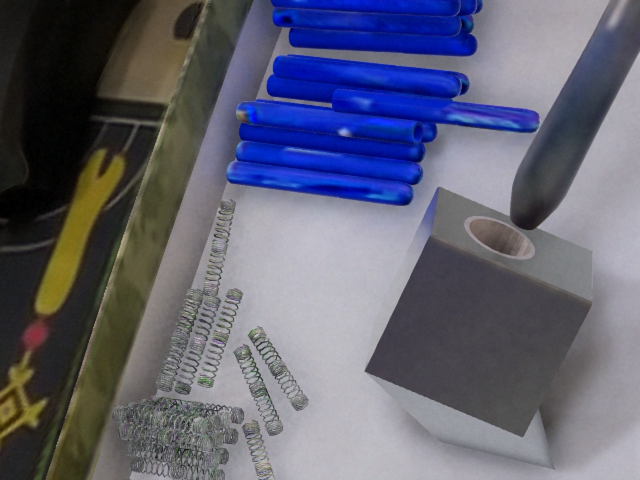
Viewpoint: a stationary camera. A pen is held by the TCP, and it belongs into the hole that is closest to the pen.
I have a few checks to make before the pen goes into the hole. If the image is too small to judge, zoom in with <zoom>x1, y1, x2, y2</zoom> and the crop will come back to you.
<zoom>340, 0, 640, 300</zoom>
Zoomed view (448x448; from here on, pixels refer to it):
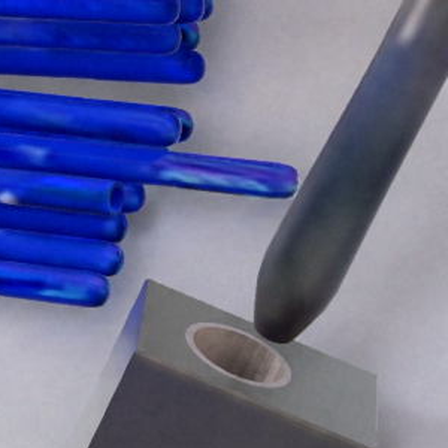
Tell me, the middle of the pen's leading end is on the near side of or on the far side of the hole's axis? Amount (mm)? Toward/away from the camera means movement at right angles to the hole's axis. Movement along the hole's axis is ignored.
Far side, 4.3 mm
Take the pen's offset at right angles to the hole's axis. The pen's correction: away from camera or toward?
Toward the camera.
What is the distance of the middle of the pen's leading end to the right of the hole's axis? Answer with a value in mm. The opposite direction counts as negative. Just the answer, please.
+3.1
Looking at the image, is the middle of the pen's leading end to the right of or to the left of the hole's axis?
Right
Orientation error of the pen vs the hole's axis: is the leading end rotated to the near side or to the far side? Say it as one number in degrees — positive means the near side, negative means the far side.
-2
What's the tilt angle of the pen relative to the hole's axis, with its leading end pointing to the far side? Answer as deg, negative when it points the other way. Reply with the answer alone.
+2
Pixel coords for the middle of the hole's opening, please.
(238, 354)
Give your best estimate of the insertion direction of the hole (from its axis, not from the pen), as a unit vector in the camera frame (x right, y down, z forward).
[-0.38, 0.83, 0.42]
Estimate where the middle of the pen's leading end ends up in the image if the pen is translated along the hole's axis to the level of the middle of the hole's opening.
(261, 353)
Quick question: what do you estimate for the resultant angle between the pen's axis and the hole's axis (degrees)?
2°
